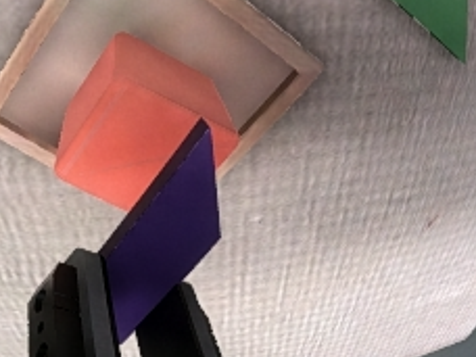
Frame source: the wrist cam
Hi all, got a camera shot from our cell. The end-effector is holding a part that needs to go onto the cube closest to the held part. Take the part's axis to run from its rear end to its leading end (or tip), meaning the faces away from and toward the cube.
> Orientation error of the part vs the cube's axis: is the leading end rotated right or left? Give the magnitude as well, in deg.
left, 12°

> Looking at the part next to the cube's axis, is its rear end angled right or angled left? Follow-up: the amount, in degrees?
right, 12°

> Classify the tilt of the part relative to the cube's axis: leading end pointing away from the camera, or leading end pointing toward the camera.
away

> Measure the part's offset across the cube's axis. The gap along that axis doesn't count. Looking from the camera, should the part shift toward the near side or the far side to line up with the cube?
Far side

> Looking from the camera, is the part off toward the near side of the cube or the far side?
Near side

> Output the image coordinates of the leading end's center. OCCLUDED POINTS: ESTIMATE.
(152, 244)

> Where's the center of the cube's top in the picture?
(145, 161)

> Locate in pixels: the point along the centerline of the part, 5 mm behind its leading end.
(157, 256)

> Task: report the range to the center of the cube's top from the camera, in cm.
16.4 cm

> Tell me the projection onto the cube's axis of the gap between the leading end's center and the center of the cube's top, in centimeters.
4.73 cm

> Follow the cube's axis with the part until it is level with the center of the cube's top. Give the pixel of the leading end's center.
(146, 148)

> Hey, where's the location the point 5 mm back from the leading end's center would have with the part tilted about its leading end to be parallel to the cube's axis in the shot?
(153, 257)

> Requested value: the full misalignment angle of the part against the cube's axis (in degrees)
12°
